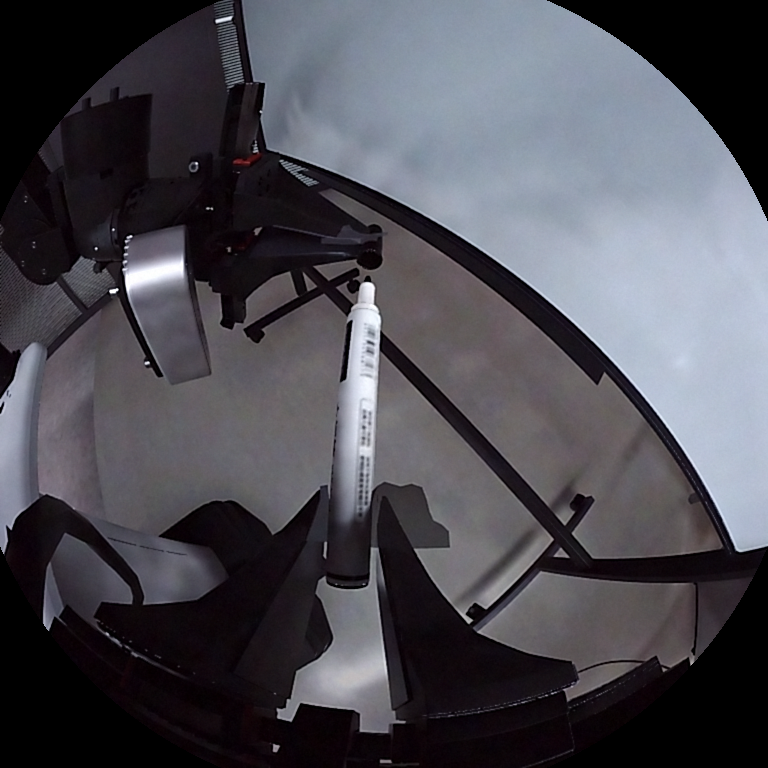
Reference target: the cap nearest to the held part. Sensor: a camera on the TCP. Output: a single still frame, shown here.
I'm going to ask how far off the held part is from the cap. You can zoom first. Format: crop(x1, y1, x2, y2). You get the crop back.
crop(310, 210, 440, 340)
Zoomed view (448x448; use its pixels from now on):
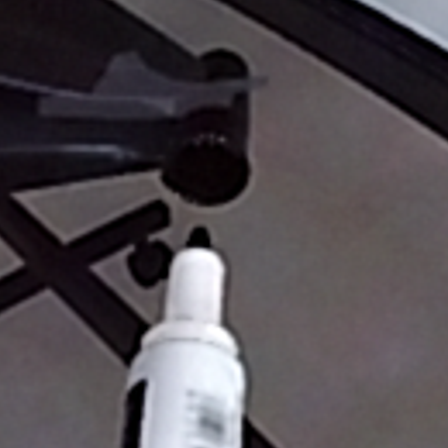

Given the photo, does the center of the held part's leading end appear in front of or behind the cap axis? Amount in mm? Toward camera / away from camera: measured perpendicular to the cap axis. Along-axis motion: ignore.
3 mm in front

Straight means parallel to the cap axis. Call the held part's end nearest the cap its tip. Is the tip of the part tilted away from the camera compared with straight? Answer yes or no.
no

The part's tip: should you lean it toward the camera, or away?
away

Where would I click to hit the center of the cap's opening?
(206, 172)

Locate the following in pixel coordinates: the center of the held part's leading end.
(200, 227)

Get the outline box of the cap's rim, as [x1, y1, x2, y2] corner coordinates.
[170, 142, 242, 201]

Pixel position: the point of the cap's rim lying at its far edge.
(202, 201)

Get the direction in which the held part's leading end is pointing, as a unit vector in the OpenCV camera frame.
[0.04, -0.92, 0.39]

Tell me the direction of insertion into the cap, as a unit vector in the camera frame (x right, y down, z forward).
[0.03, -0.84, 0.54]

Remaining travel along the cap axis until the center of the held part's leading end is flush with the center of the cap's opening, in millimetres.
20 mm

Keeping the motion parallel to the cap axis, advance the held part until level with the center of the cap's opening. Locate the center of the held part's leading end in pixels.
(209, 156)

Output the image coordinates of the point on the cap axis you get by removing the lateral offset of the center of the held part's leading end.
(197, 244)

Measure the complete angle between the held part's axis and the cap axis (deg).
10
